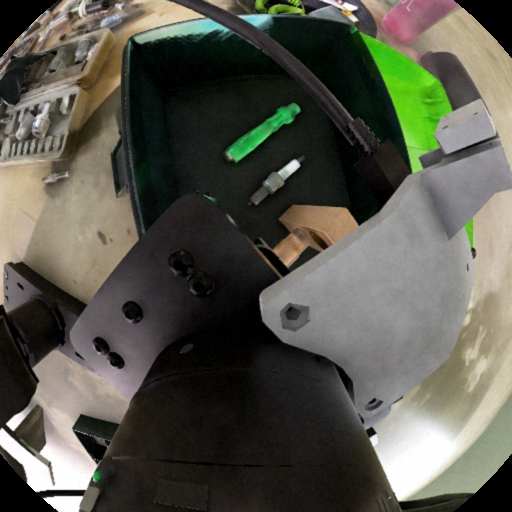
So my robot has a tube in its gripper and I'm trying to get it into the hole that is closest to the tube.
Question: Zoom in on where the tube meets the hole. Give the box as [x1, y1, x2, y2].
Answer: [260, 170, 360, 270]
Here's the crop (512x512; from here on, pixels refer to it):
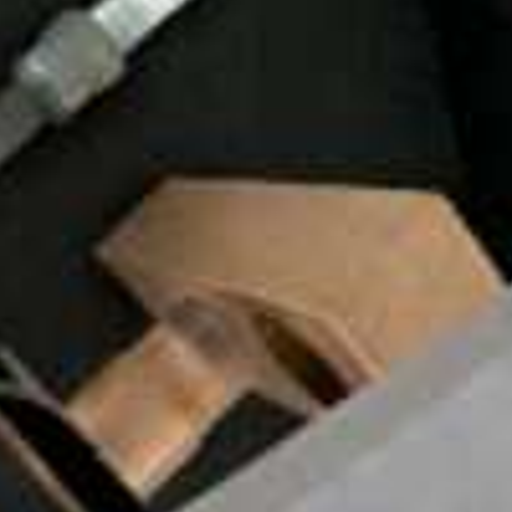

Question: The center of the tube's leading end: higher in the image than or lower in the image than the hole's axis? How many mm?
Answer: higher, 12.0 mm

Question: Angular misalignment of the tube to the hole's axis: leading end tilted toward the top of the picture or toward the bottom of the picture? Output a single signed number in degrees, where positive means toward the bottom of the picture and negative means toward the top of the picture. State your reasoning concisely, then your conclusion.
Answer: Leading end at (224, 333)
20 mm back along its center line: (115, 441)
If it were straight, that would be at (115, 442)
The difference has a component of 0.6 px toward the top of the picture
At about 7.79 px/mm, that's 0.6 / 7.79 = 0.1 mm
Its tail end leans asin(0.1 / 20) = 0° that way
So: 0

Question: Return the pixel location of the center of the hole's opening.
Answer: (312, 374)

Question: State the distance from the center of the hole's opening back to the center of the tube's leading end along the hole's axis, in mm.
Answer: 5.4 mm

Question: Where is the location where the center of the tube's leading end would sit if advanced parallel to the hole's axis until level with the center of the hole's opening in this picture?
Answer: (252, 304)

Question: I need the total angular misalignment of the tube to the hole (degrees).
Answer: 1 degree
